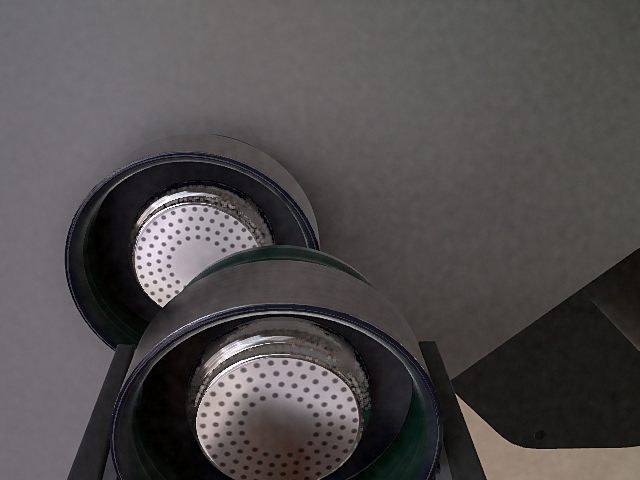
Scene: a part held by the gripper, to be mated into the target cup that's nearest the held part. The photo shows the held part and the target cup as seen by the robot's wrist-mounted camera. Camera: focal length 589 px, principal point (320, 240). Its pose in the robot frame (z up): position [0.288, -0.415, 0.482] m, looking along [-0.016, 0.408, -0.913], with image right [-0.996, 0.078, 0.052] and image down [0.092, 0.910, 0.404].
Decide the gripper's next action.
Move the part 24.7 mm left and 11.7 mm to the near side. Then slide it straight in.
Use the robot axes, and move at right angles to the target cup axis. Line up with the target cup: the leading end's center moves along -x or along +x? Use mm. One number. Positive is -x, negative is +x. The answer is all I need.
-20.9
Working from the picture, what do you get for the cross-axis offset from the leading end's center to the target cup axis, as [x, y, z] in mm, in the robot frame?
[20.9, -17.6, 0.0]
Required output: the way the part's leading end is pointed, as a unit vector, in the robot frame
[0.01, 0.01, -1.00]
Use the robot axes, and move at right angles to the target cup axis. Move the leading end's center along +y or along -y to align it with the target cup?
-y
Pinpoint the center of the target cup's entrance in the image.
(195, 275)
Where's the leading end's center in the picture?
(280, 347)
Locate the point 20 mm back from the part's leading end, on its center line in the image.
(279, 396)
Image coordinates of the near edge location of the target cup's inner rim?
(208, 159)
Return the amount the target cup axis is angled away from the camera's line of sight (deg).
28.5
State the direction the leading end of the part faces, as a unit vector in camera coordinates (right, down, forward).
[-0.06, -0.40, 0.92]
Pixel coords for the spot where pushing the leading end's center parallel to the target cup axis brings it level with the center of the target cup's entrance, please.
(280, 324)
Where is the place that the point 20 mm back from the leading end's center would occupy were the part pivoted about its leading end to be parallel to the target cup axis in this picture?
(279, 396)
